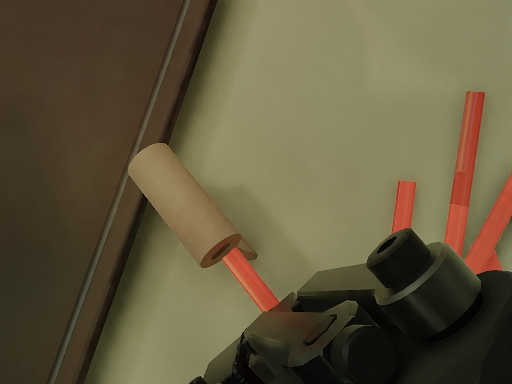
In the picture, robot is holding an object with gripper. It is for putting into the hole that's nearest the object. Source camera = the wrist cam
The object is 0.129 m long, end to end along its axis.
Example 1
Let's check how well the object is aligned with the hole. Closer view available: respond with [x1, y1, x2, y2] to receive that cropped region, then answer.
[180, 220, 300, 340]
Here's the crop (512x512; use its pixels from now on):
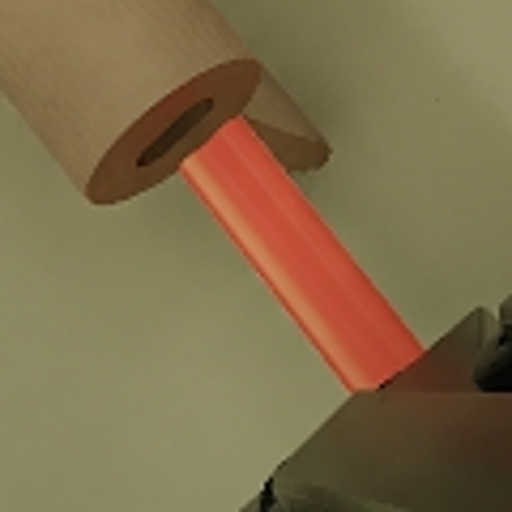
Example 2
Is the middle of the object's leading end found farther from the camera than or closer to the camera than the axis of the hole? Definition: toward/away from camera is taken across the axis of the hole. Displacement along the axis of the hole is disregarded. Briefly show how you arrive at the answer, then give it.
Leading end at [210, 144], hole at [175, 132]
Gap along the axis ≈ 3.2 mm
Pushed straight in, it lands at [186, 114]
Its miss has a component of 7.7 px closer to the camera
Scale that way ≈ 3.98 px/mm
Offset = 7.7 / 3.98 = 1.9 mm
Answer: Closer
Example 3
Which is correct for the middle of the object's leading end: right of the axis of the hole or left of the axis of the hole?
Right
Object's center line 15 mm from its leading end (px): [327, 294]
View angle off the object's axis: 73°
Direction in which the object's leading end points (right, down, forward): [-0.60, -0.71, 0.35]
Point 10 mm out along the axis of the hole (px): [252, 228]
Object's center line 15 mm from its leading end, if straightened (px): [329, 292]
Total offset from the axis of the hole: 2.5 mm
